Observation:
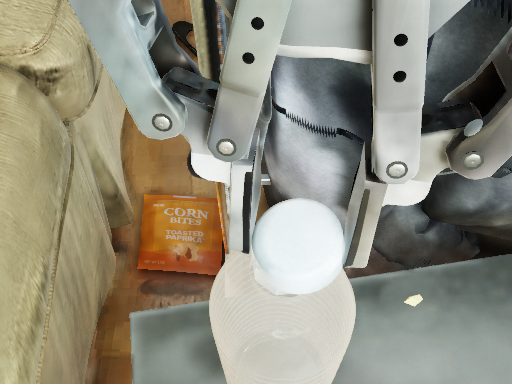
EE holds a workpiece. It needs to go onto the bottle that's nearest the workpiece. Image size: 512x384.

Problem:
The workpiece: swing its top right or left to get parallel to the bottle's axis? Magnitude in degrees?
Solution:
right, 11°
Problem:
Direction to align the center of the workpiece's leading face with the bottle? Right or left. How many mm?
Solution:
left, 6 mm
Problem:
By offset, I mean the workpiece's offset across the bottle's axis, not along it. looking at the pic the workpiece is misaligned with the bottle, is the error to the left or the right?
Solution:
to the right
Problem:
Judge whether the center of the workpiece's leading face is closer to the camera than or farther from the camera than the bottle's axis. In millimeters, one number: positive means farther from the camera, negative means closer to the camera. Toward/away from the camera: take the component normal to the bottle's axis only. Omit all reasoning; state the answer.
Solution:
-1
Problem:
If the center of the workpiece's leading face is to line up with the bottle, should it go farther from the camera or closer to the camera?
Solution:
farther
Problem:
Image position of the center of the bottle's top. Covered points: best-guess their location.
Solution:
[285, 253]
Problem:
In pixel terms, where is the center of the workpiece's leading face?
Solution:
[301, 253]
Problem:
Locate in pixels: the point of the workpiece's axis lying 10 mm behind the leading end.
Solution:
[297, 239]
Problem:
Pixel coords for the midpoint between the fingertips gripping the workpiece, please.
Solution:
[298, 241]
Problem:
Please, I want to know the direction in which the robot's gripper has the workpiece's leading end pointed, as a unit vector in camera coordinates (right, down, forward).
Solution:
[0.20, 0.53, 0.82]
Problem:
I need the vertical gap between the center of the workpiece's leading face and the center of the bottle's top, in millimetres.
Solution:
5 mm
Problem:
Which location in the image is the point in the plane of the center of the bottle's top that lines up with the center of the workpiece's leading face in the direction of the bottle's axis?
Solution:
[300, 259]
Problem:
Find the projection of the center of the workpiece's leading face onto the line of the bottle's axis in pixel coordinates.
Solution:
[285, 247]
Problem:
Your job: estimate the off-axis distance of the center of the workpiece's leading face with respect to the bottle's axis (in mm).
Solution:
6 mm
